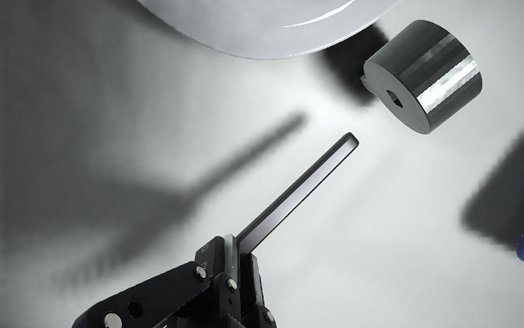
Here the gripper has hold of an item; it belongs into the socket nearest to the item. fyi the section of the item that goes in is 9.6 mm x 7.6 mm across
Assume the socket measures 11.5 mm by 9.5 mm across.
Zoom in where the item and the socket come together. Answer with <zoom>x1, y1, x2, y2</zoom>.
<zoom>280, 30, 420, 170</zoom>
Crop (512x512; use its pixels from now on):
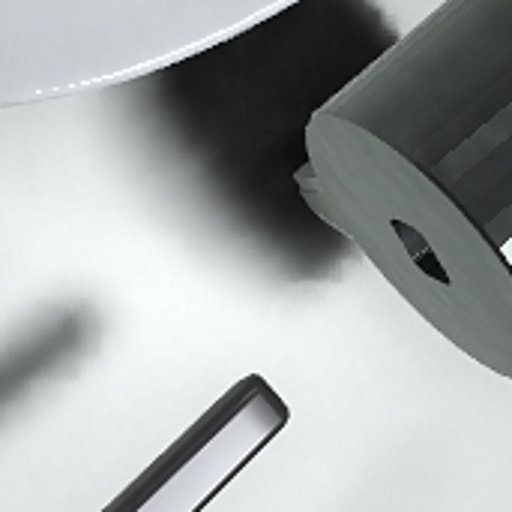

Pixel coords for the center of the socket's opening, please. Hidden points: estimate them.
(419, 251)

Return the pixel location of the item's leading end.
(273, 391)

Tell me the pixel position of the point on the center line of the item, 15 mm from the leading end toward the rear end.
(202, 459)

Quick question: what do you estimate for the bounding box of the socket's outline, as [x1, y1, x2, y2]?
[390, 219, 450, 284]

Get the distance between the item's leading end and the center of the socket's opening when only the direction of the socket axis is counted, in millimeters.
28.8

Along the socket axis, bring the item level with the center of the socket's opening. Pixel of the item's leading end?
(426, 265)

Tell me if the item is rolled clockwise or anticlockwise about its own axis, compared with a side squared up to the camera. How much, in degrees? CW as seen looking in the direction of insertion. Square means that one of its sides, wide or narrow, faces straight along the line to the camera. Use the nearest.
19.8 degrees clockwise

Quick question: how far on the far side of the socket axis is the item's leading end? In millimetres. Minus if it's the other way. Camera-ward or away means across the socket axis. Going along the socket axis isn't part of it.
2.3

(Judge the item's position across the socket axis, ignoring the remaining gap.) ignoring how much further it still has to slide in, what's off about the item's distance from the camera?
it's too far

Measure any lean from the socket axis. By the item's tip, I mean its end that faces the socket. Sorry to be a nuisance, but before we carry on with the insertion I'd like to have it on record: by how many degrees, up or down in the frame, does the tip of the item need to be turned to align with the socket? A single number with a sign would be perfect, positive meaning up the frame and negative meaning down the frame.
-4.6°

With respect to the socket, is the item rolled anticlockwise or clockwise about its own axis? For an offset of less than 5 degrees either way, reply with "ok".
anticlockwise

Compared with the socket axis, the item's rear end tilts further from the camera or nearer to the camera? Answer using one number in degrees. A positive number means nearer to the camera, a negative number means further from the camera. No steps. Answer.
8.5
